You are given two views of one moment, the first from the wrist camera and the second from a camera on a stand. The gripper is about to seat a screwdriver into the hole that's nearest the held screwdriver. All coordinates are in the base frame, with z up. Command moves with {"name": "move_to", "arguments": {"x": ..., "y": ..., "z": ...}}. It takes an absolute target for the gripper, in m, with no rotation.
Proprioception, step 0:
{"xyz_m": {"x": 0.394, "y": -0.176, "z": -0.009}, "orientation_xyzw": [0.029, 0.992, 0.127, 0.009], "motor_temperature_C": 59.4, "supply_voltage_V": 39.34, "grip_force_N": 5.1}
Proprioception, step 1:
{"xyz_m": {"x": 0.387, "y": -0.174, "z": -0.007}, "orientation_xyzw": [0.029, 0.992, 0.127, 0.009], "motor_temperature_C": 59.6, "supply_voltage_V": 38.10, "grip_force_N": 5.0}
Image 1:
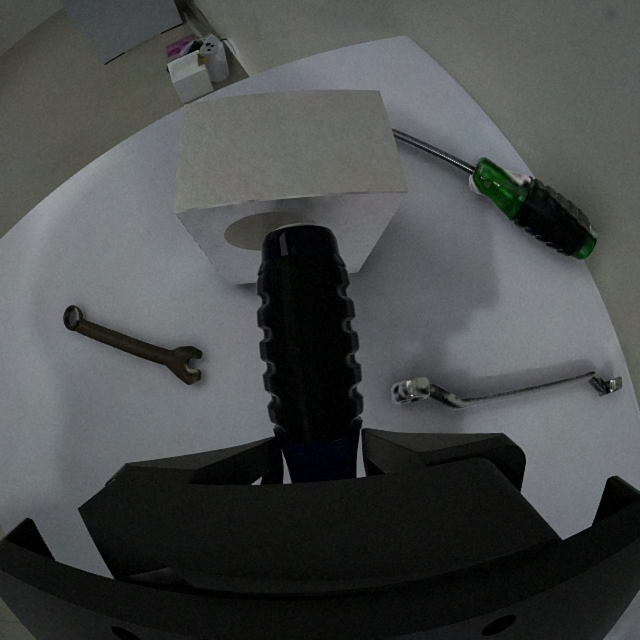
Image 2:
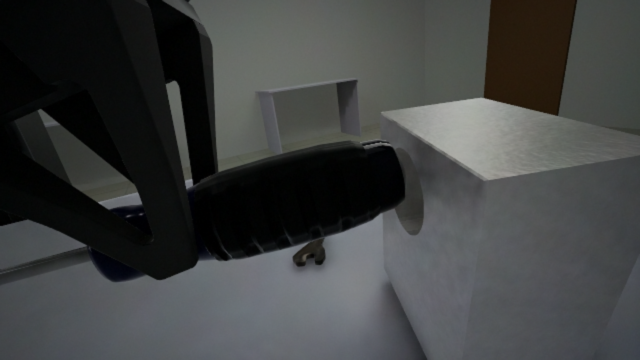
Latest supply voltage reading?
38.10 V

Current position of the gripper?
{"x": 0.387, "y": -0.174, "z": -0.007}

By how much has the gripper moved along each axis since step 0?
{"x": -0.007, "y": 0.002, "z": 0.002}

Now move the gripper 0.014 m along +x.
{"name": "move_to", "arguments": {"x": 0.401, "y": -0.174, "z": -0.007}}
